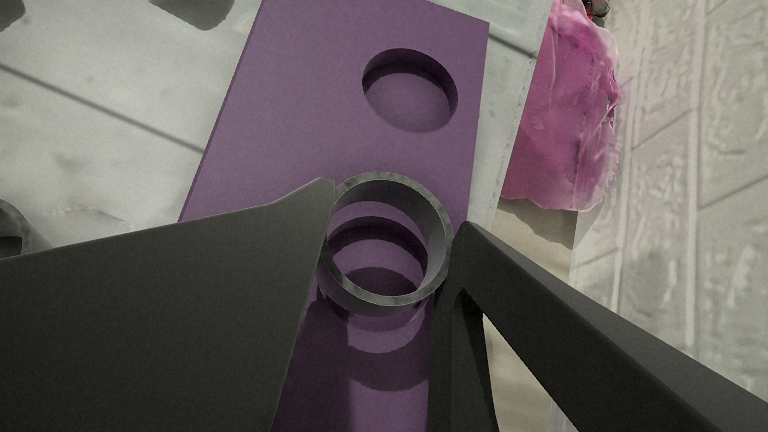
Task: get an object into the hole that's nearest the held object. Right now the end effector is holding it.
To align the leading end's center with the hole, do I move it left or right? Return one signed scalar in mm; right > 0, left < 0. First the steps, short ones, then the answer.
Leading end at (374, 252), hole at (376, 271)
Gap along the axis ≈ 12.5 mm
Pushed straight in, it lands at (361, 269)
Its miss has a component of 14.8 px left
Scale that way ≈ 4.18 px/mm
Offset = 14.8 / 4.18 = 3.5 mm
Answer: 3.5

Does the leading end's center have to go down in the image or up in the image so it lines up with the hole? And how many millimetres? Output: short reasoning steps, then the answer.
Leading end at (374, 252), hole at (376, 271)
Gap along the axis ≈ 12.5 mm
Pushed straight in, it lands at (361, 269)
Its miss has a component of 0.9 px up in the image
Scale that way ≈ 4.12 px/mm
Offset = 0.9 / 4.12 = 0.2 mm
Answer: Down, 0.2 mm
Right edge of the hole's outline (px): (432, 275)
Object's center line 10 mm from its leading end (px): (386, 236)
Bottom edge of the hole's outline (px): (376, 331)
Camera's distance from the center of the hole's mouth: 12.1 cm
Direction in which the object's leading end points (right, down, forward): [-0.25, 0.37, 0.89]
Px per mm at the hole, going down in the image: 4.1
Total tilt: 0 deg
